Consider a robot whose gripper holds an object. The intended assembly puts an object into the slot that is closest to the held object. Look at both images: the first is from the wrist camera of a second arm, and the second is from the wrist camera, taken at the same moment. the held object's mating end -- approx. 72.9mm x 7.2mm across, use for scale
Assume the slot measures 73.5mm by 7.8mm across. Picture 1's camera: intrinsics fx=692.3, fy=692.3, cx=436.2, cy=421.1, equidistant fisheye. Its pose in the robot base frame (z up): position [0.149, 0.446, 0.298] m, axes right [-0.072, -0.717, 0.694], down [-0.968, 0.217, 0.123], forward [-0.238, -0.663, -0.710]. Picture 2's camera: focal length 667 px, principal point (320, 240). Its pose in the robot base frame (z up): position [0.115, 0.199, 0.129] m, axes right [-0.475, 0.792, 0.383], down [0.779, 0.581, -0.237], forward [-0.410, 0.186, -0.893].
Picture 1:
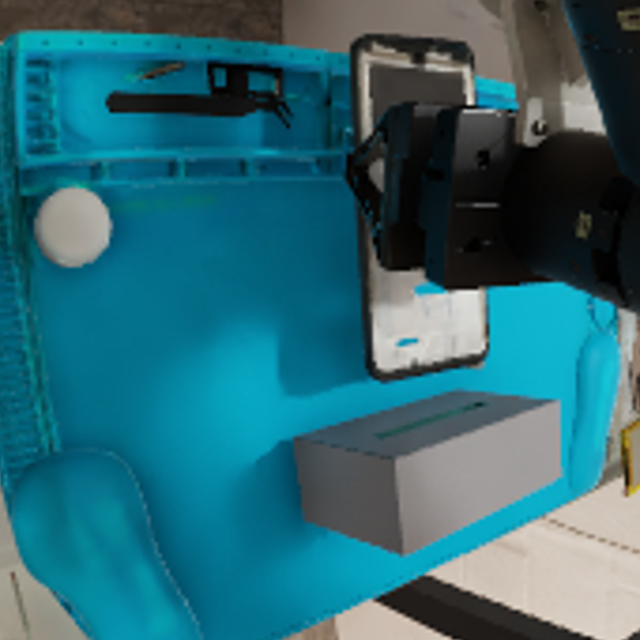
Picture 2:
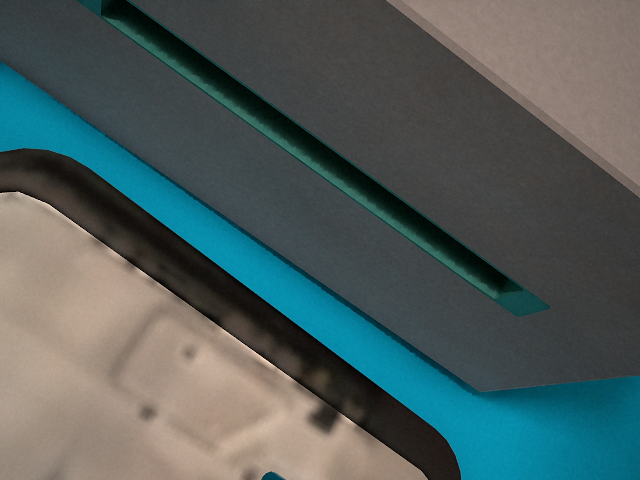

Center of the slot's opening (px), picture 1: (435, 418)
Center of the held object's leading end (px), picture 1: (431, 372)
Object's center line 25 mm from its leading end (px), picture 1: (428, 322)
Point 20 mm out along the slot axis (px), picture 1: (432, 380)
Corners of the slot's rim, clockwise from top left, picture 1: (377, 434), (475, 403), (486, 404), (388, 436)
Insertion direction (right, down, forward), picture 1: [0.07, 0.97, 0.24]
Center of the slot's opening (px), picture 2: (316, 155)
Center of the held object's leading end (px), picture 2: (269, 312)
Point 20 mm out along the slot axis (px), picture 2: (245, 264)
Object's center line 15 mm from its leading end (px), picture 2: (205, 419)
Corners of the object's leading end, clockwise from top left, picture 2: (53, 137), (462, 447), (430, 442), (44, 156)
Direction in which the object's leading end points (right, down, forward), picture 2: [0.47, -0.78, 0.42]
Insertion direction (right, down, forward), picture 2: [0.47, -0.78, 0.41]
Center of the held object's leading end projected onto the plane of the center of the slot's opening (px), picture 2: (360, 164)
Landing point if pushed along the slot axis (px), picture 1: (435, 422)
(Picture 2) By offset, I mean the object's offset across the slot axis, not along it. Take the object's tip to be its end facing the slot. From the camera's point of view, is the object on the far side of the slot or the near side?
The near side
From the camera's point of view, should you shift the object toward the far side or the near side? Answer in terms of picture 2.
The far side
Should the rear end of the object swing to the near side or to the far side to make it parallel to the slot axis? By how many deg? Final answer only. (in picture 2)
1° to the far side
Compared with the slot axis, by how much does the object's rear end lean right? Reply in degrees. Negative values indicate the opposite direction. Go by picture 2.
0
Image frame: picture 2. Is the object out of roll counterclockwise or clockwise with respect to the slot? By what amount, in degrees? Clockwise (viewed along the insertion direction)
10° clockwise
